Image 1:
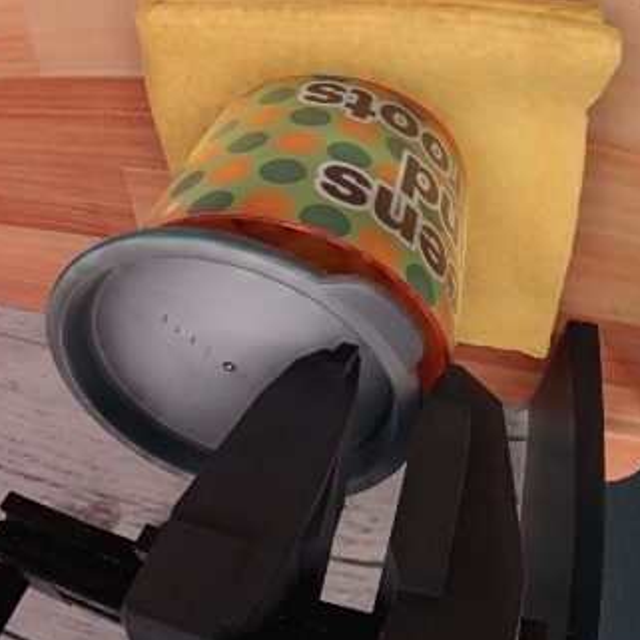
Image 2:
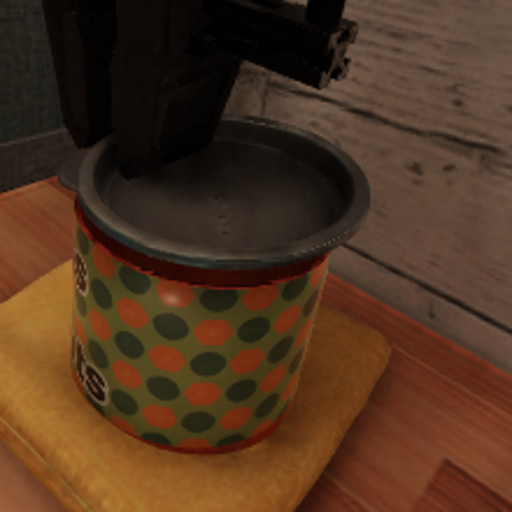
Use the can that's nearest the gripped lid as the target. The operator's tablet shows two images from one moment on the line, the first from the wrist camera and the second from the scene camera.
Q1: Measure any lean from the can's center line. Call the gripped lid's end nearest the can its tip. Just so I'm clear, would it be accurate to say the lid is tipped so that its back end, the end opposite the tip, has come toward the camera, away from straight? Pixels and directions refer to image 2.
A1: Yes
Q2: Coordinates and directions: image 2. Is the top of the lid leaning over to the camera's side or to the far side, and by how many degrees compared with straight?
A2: To the camera's side, 2.7 degrees.
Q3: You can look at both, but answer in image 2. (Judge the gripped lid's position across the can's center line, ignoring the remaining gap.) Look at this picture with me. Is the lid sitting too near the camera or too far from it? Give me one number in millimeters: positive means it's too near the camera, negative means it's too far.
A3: +4.4 mm
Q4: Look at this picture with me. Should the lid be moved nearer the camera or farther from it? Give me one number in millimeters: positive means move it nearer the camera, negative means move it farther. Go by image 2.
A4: -4.4 mm
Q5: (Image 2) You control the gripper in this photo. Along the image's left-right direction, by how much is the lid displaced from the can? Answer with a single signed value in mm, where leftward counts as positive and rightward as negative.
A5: -3.2 mm
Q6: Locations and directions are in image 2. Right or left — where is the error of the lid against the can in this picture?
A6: Right
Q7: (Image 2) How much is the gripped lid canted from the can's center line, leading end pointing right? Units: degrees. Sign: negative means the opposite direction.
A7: 4.1
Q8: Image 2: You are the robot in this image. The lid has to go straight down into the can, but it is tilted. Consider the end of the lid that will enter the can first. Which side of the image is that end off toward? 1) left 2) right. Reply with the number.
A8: 2
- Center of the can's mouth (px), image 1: (271, 356)
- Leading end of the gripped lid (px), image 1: (233, 370)
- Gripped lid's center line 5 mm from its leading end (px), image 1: (224, 391)
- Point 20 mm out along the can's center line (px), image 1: (236, 451)
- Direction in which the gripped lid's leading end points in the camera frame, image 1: [0.23, -0.67, 0.71]
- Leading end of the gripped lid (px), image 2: (220, 195)
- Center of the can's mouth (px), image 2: (205, 204)
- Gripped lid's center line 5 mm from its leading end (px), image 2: (221, 177)
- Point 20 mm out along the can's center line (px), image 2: (216, 130)
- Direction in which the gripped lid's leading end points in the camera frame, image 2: [-0.03, 0.88, 0.48]
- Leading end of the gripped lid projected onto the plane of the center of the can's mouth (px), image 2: (217, 216)
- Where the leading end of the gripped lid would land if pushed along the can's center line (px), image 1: (243, 345)
